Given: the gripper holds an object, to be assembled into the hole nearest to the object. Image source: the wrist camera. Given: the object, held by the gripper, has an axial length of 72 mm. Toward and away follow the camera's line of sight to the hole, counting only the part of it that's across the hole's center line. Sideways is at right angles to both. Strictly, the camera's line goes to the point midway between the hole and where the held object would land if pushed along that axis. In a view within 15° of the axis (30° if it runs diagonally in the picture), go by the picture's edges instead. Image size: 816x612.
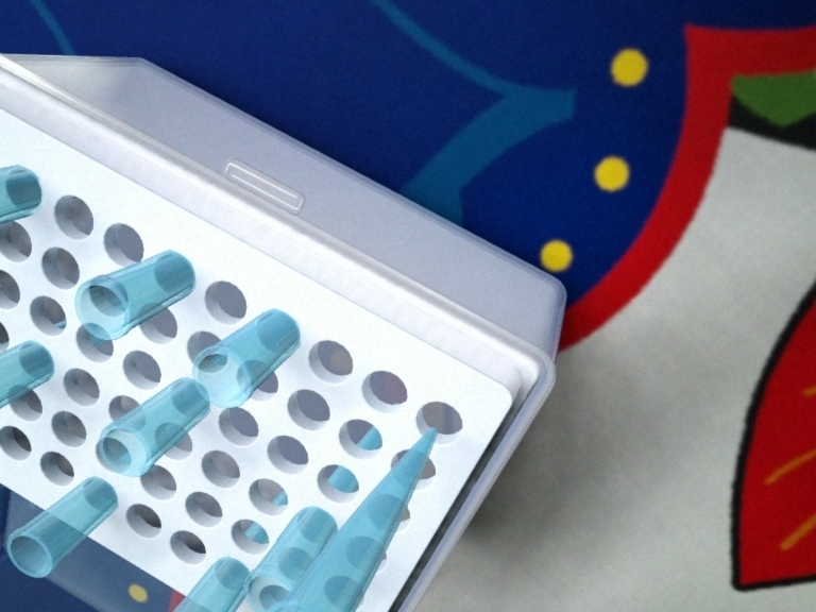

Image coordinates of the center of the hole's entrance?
(439, 423)

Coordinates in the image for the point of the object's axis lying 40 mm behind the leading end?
(344, 569)

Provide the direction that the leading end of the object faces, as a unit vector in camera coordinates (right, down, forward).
[0.29, -0.24, 0.93]

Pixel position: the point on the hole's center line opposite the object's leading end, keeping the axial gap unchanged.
(435, 430)

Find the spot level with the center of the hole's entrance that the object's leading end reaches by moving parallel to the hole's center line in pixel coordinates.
(437, 424)

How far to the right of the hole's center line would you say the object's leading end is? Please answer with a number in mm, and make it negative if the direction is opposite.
-0.2

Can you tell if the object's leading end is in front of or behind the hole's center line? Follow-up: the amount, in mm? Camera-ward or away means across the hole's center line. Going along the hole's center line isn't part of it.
Behind, 0.4 mm

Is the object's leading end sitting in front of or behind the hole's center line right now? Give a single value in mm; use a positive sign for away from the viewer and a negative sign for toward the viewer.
0.4

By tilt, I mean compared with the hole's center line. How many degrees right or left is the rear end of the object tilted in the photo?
3° left.

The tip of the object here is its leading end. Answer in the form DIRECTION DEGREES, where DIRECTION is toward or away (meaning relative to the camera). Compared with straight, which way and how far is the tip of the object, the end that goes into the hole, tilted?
away 3

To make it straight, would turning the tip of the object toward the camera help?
Yes
